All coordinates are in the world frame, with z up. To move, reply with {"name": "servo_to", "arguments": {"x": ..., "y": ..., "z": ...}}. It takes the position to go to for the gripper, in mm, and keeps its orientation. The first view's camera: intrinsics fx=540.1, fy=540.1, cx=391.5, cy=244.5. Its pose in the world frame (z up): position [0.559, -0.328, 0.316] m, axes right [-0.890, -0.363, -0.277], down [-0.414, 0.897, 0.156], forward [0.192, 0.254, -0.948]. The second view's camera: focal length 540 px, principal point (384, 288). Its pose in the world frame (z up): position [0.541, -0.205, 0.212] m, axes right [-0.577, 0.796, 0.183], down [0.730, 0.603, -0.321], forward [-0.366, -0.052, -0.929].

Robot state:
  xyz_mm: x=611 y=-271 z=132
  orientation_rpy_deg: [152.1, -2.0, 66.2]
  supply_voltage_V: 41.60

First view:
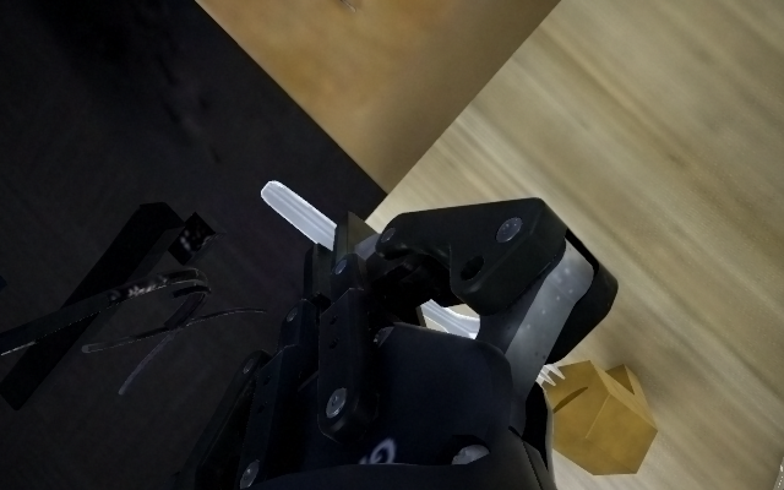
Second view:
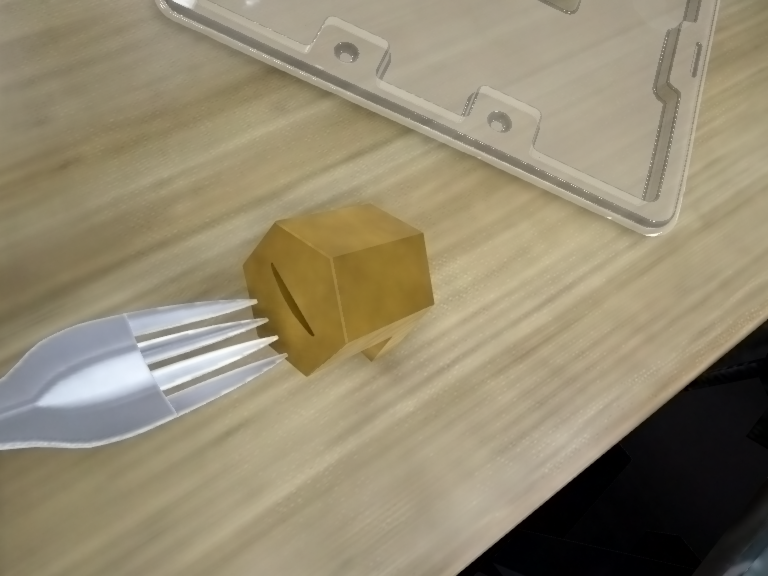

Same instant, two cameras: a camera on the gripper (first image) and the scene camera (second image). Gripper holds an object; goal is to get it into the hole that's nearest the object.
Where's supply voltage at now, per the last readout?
41.60 V
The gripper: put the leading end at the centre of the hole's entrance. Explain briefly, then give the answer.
Now at x=611 y=-271 z=132
Move by x=-8 y=0 z=5
x: 611 - 8 = 603
y: -271 + 0 = -271
z: 132 + 5 = 137
Answer: {"name": "servo_to", "arguments": {"x": 603, "y": -271, "z": 137}}
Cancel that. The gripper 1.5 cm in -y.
{"name": "servo_to", "arguments": {"x": 611, "y": -286, "z": 132}}
